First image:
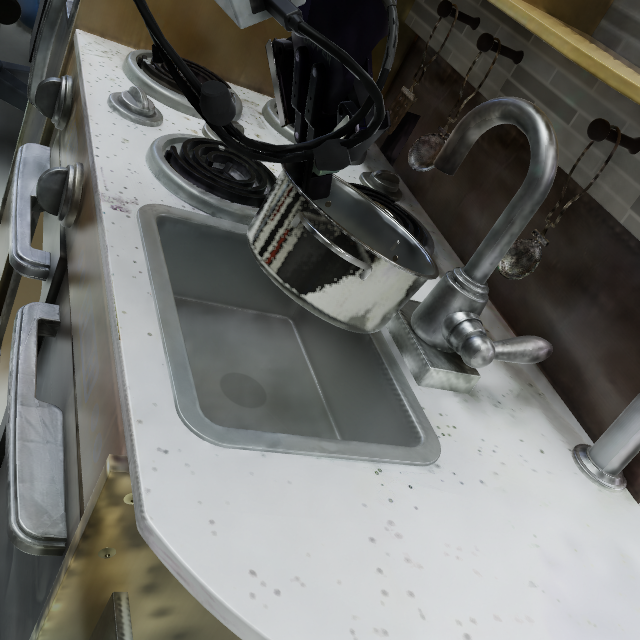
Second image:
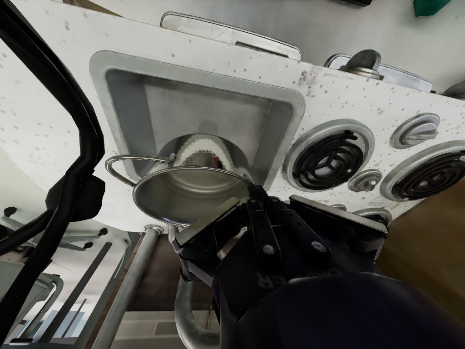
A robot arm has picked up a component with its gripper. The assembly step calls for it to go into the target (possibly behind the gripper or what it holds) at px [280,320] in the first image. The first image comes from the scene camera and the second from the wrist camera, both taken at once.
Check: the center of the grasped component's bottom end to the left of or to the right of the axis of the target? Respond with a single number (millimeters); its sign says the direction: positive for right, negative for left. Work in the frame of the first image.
6.9
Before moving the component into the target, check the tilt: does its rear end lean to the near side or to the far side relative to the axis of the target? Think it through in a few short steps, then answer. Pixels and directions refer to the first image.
Leading end at [311, 284]
50 mm back along its center line: [352, 228]
If it were straight, that would be at [342, 226]
The difference has a component of 4.3 px to the far side
At about 0.57 px/mm, that's 4.3 / 0.57 = 7.5 mm
Its rear end leans asin(7.5 / 50) = 9° that way, so its leading end points to the near side
Answer: far side
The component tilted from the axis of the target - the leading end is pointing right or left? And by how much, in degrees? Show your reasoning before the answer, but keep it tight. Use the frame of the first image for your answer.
Leading end at [311, 284]
50 mm back along its center line: [352, 228]
If it were straight, that would be at [342, 226]
The difference has a component of 10.3 px right
At about 1.47 px/mm, that's 10.3 / 1.47 = 7.0 mm
Its rear end leans asin(7.0 / 50) = 8° that way, so its leading end points left
Answer: left, 8°
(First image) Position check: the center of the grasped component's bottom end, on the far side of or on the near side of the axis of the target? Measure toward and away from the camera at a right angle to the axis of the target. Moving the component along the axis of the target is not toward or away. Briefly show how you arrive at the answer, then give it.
The first image: leading end at [311, 284], target at [280, 320]
The second image: leading end at [205, 166], target at [204, 147]
Let g be the gap along the axis, d the offset away from the first image's camera, and s the offset to the right in the first image
s ≈ 6.9 mm
In the first image it looks 32.5 mm out along the axis: 0.86 g + 0.51 d = 32.5
In the second image it looks 8.1 mm across the axis (right is positive): 0.94 d - 0.35 s = 8.1
Solving: g = 31.2 mm, d = 11.2 mm
Answer: far side
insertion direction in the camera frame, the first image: [-0.43, 0.76, 0.49]
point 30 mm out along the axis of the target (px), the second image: [201, 158]
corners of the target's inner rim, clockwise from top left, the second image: [99, 65], [298, 104], [260, 192], [137, 179]
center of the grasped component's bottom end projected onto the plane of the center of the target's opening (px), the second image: [208, 155]
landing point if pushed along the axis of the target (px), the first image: [292, 317]
